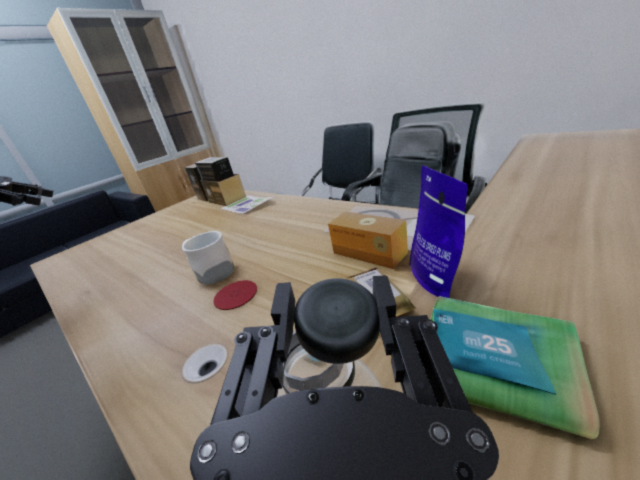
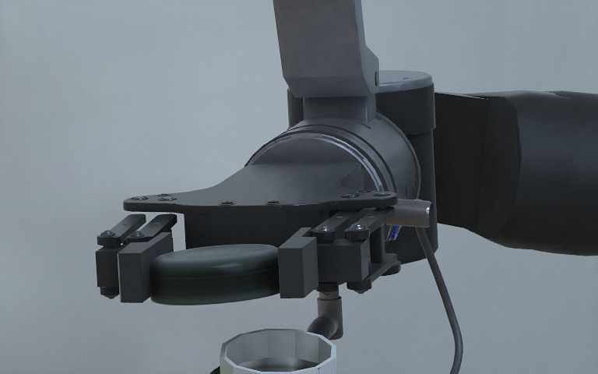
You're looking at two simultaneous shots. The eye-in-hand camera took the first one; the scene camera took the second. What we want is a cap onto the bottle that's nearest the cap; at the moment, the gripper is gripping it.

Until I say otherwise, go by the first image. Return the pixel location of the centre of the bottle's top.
(308, 350)
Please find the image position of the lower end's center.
(337, 323)
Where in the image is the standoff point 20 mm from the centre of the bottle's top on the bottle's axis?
(300, 322)
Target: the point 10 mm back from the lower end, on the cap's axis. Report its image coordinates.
(336, 311)
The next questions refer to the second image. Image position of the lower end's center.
(219, 294)
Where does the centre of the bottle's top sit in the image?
(278, 350)
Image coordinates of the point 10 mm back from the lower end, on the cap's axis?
(216, 261)
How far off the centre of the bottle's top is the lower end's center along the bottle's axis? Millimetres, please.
17 mm
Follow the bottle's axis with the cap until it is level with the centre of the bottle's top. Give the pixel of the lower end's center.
(220, 346)
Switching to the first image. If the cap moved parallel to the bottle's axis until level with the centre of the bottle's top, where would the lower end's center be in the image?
(342, 346)
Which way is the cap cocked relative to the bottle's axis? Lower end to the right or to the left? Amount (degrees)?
Left, 4 degrees
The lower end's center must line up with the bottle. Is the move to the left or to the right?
Left
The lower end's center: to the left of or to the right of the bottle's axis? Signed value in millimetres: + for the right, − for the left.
17
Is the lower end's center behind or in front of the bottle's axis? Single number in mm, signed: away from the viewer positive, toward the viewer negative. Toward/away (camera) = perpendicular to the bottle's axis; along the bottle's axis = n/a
-4
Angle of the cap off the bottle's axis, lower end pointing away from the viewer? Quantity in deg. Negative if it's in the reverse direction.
14
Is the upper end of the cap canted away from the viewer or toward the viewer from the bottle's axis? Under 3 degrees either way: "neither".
Toward
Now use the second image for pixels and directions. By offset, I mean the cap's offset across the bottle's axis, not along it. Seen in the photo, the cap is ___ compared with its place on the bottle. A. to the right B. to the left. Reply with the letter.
B
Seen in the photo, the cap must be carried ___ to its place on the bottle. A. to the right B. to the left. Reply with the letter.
A
